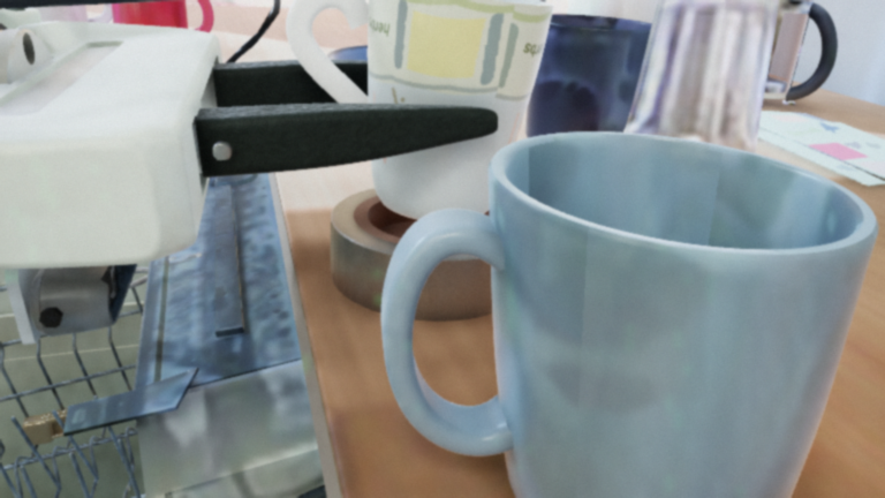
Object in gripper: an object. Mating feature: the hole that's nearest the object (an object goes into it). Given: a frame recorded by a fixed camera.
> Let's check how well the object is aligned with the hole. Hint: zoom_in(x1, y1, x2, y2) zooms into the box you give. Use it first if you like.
zoom_in(220, 0, 620, 400)
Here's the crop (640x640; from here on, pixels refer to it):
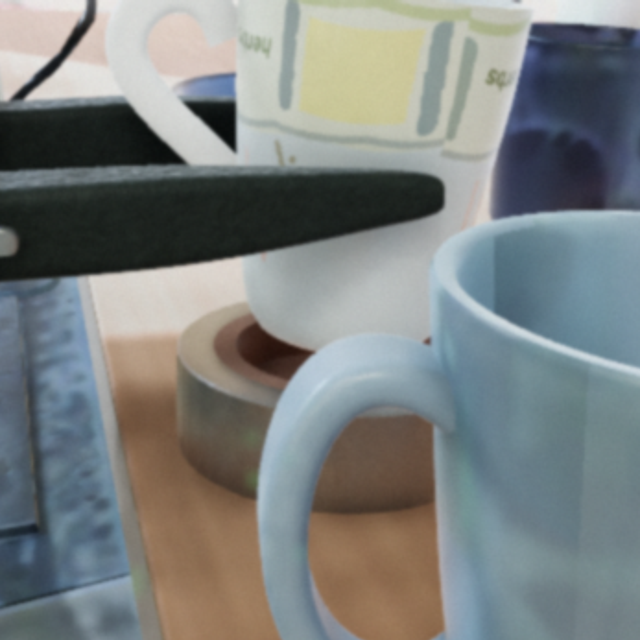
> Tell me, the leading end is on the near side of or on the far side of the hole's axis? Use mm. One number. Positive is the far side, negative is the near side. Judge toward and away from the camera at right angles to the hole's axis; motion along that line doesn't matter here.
0
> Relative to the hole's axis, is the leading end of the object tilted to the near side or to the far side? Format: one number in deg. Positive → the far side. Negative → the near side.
-1
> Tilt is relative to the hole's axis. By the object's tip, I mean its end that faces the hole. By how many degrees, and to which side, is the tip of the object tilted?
4° to the left
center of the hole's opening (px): (339, 346)
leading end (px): (340, 326)
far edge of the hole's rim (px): (342, 311)
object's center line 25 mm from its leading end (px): (352, 237)
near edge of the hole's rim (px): (337, 388)
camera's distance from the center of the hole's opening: 30.8 cm
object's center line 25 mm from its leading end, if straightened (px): (345, 237)
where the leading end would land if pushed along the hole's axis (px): (339, 345)
